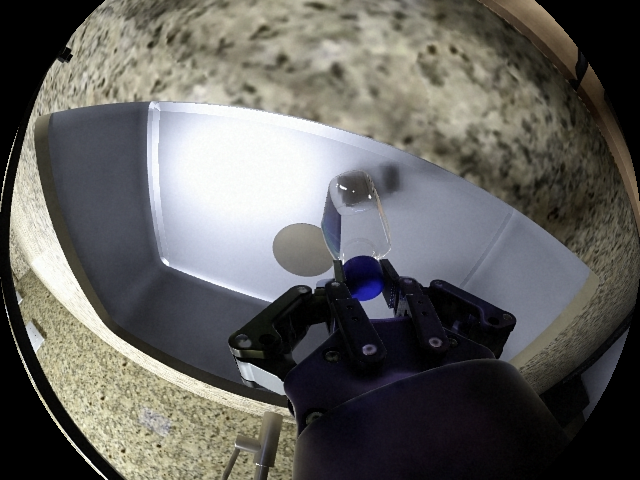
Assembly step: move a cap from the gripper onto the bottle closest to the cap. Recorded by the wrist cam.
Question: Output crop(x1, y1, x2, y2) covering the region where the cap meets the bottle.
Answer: crop(330, 220, 430, 320)
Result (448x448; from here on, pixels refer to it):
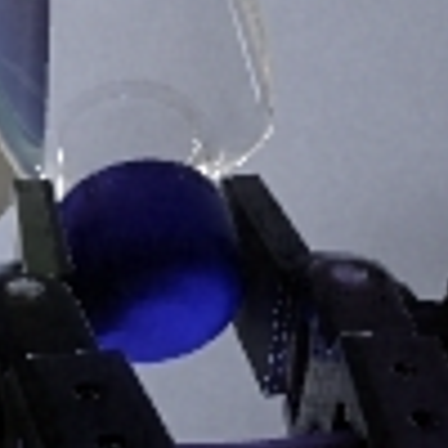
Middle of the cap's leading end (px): (138, 227)
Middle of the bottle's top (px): (130, 167)
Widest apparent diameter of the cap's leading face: 183 px
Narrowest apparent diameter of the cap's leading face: 129 px
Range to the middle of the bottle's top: 17.8 cm
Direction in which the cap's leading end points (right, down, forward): [0.00, -0.59, 0.81]
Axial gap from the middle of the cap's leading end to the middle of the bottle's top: 14.6 mm
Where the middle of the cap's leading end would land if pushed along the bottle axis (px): (134, 174)

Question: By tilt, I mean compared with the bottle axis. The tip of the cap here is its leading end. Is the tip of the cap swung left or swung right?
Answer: It's swung left.

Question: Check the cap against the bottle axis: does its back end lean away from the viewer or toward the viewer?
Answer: Away
